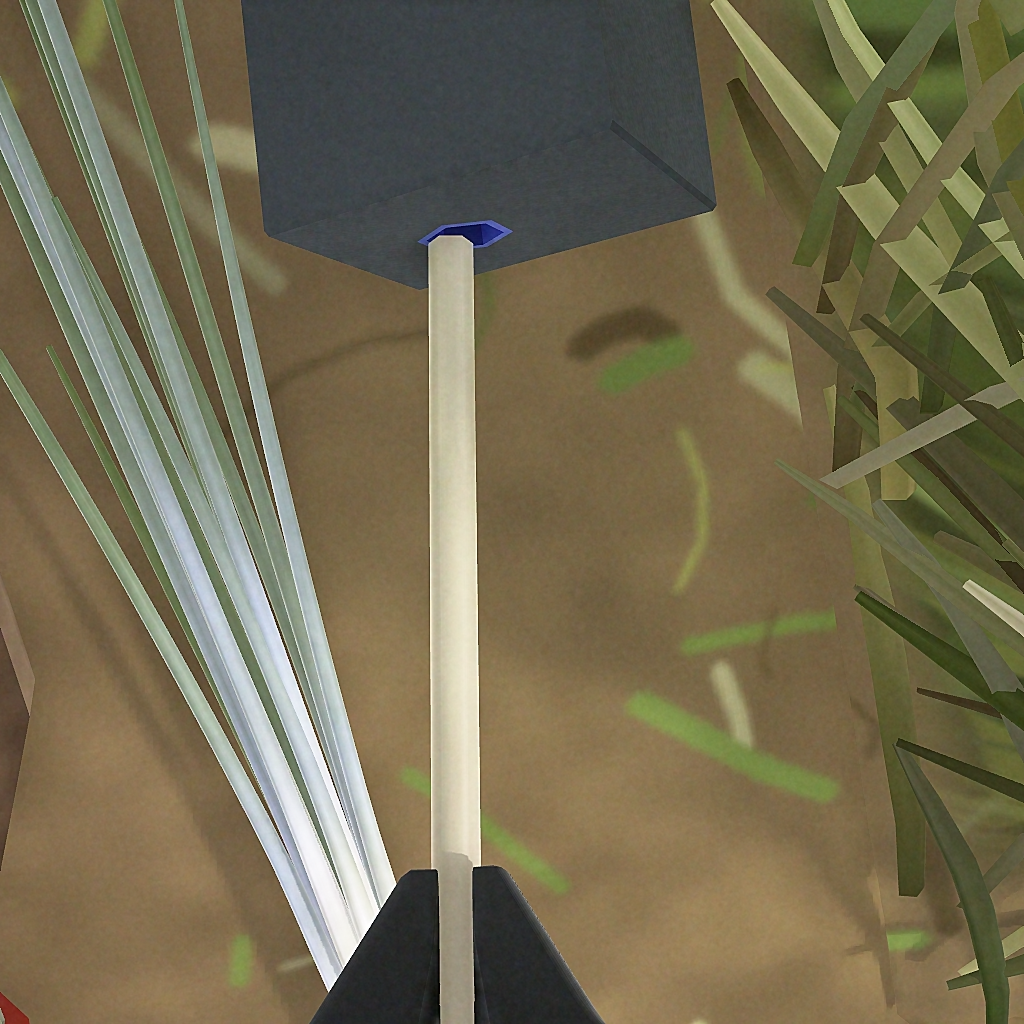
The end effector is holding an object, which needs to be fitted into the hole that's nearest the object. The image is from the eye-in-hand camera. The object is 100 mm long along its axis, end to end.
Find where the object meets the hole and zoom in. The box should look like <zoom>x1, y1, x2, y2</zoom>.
<zoom>250, 180, 570, 500</zoom>
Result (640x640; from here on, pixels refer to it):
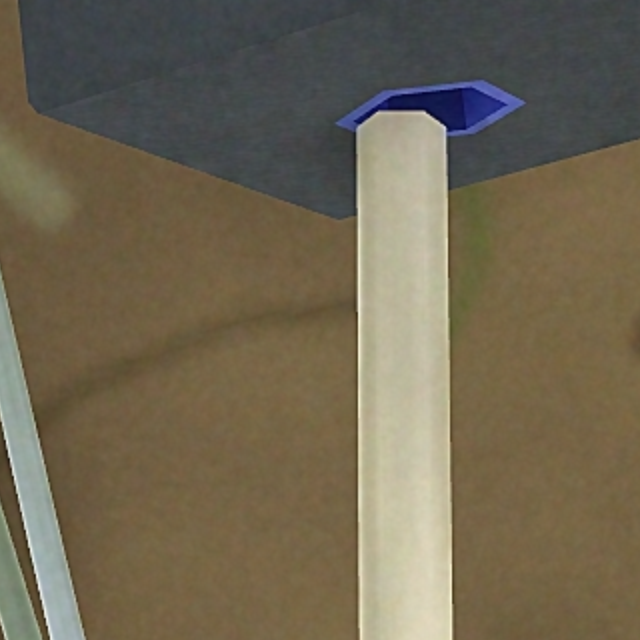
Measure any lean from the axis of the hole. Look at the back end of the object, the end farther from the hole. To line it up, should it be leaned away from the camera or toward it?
Away
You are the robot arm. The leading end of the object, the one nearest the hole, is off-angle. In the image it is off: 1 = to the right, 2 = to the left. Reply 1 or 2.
1
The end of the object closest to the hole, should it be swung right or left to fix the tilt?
It should be swung left.
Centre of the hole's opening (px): [430, 113]
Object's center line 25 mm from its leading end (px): [405, 581]
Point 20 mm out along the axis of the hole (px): [472, 479]
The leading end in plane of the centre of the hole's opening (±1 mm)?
Yes
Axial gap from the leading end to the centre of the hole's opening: 0.06 cm
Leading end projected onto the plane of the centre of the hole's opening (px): [400, 116]
